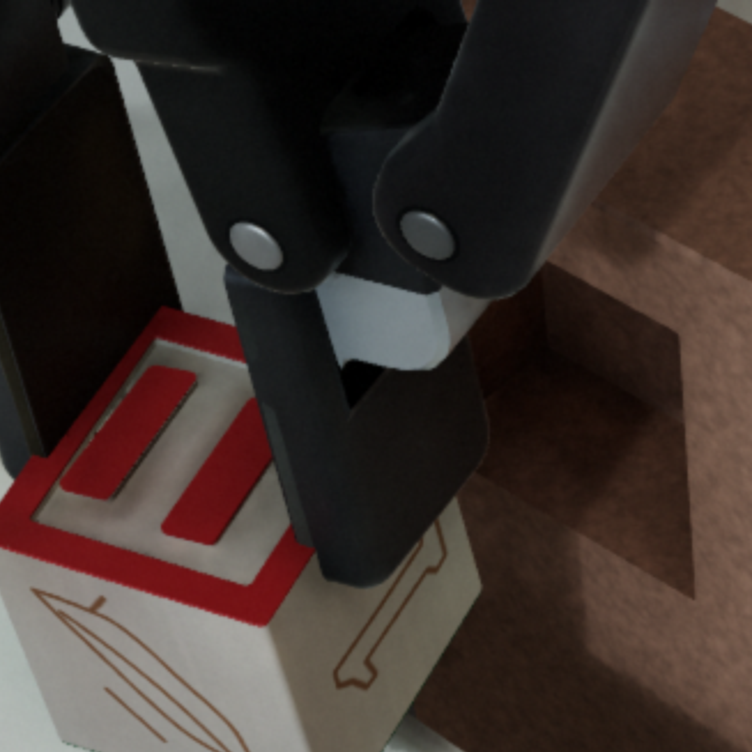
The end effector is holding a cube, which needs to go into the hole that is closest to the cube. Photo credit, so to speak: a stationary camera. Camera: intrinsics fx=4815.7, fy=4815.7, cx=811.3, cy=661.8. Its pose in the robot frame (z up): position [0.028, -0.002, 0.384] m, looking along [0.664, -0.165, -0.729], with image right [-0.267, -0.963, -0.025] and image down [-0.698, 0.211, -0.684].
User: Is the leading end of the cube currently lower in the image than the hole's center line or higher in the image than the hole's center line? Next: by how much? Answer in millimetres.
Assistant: Higher, 9.7 mm
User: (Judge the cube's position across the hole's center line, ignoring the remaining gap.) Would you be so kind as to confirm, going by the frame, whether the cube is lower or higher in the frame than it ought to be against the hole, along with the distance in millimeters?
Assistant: Higher, 9.7 mm
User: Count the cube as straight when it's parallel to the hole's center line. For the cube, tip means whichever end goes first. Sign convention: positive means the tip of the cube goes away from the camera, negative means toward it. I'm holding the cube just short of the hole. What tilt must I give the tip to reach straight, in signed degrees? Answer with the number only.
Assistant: -3
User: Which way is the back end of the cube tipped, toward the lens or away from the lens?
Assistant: Toward the lens
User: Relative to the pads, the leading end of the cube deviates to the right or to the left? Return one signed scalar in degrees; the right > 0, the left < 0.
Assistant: -2
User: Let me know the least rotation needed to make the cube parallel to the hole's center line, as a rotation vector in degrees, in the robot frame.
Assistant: [6, 4, -14]
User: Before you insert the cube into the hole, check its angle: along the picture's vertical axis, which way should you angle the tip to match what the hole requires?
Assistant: Down
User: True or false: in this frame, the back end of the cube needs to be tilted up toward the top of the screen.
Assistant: True
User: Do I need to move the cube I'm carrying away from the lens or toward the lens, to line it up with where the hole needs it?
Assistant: I need to move it toward the lens.
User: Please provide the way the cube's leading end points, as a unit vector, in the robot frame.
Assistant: [0.75, -0.65, 0.12]
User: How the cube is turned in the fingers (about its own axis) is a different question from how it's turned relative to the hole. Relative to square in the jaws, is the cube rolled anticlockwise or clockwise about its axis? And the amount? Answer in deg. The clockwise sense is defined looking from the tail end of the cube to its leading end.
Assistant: Clockwise, 2 degrees
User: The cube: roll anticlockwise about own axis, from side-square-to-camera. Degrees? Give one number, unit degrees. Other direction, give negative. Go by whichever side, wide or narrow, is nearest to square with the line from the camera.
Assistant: 32
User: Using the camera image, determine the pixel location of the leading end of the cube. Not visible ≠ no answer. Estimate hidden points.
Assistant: [315, 445]
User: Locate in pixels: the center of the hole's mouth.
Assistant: [547, 391]
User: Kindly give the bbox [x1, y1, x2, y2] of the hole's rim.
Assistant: [396, 177, 695, 601]
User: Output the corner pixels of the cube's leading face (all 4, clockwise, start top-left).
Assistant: [140, 298], [425, 378], [485, 587], [213, 507]
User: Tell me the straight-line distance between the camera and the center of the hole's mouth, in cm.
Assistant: 45.8 cm
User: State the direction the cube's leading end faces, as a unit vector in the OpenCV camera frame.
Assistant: [0.42, -0.75, 0.52]
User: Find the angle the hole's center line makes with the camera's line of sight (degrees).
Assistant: 59 degrees
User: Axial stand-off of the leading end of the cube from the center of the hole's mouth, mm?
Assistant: 22.5 mm
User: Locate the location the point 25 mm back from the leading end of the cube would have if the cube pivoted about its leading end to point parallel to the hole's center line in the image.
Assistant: [122, 598]
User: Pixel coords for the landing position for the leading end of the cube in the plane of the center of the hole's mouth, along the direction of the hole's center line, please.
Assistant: [479, 314]
